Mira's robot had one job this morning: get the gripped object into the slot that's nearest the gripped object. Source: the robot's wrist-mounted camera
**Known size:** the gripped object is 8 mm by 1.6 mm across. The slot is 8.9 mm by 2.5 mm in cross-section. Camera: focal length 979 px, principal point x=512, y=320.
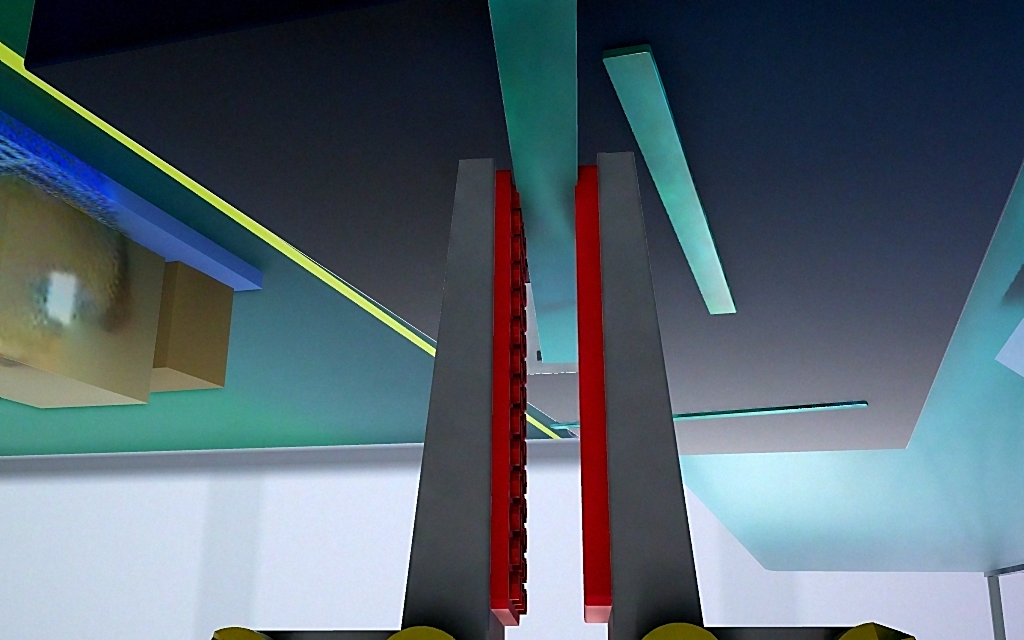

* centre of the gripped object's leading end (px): x=560, y=359
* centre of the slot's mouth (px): x=555, y=354
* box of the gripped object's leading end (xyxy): [542, 355, 578, 363]
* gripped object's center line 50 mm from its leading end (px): x=555, y=289
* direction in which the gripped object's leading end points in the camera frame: [0.07, 0.28, 0.96]
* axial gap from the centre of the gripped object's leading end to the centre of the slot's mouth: 12.7 mm
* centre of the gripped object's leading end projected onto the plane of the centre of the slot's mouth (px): x=573, y=354

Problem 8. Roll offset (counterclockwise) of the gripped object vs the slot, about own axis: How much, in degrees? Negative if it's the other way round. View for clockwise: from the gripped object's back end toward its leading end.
0

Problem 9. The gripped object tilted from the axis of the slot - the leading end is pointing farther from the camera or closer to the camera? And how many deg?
farther, 19°

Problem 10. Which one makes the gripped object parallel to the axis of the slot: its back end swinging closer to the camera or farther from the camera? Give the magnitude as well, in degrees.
farther, 19°

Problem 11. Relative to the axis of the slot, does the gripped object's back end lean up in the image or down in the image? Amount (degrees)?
up, 14°

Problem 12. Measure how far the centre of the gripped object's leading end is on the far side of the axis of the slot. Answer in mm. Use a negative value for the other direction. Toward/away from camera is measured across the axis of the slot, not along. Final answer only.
-4.4
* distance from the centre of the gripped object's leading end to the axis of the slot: 4.6 mm
